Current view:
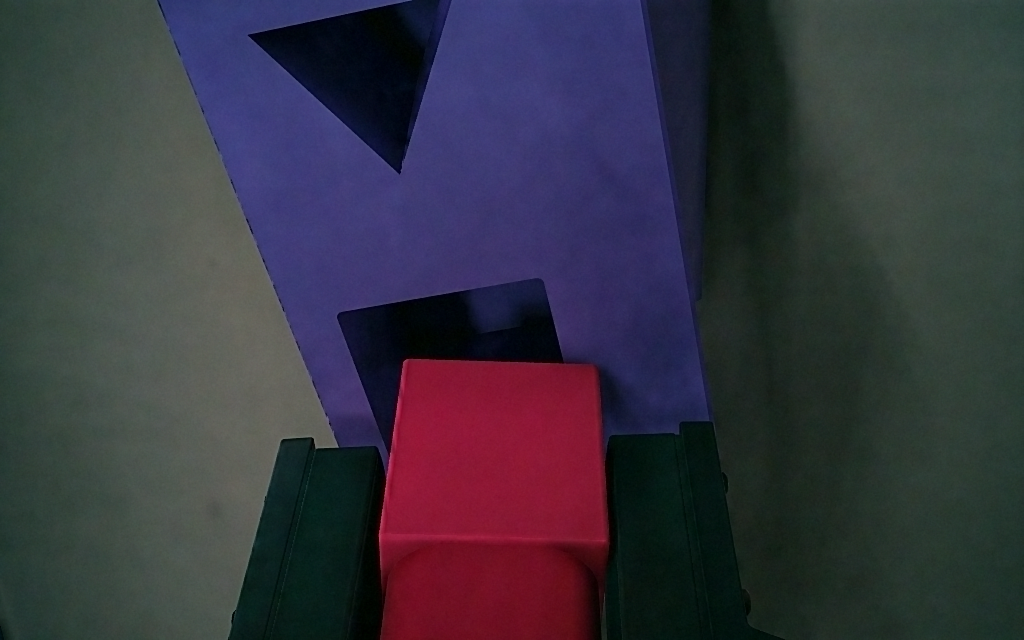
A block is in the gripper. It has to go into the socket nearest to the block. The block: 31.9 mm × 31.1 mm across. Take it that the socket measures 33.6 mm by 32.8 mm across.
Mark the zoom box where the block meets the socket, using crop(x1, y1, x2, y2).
crop(70, 20, 690, 640)
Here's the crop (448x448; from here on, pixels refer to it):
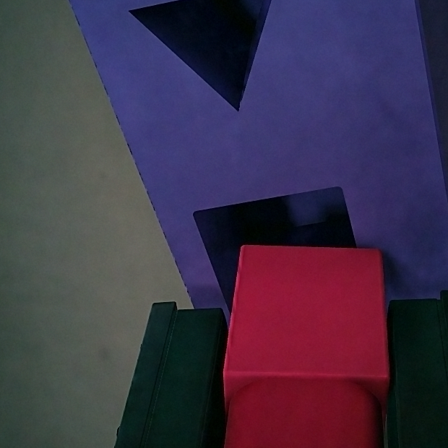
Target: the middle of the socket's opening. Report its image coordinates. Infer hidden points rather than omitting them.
(284, 259)
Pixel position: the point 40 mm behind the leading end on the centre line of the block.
(304, 437)
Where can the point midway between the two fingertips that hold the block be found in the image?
(308, 330)
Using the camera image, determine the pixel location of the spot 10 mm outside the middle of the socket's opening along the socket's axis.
(282, 288)
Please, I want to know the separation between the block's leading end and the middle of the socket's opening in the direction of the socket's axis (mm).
0.5 mm
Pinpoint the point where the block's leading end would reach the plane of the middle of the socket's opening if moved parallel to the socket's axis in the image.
(310, 299)
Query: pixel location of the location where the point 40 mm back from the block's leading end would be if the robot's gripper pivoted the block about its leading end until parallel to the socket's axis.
(304, 438)
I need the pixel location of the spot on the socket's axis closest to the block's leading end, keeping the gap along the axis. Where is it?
(284, 260)
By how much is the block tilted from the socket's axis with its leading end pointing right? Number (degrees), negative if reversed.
0.0
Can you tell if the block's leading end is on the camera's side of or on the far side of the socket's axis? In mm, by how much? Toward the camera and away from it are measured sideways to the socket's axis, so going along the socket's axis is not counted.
far side, 11.5 mm
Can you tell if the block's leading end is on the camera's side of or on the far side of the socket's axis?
far side
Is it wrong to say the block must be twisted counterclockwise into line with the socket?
No
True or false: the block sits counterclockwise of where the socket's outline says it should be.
False.
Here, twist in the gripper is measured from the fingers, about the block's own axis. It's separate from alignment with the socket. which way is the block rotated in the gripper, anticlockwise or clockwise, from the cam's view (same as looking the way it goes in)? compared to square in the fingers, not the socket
clockwise
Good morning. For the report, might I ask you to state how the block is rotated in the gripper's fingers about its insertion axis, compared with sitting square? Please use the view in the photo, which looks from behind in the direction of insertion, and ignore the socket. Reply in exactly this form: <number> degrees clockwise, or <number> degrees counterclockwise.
5.4 degrees clockwise
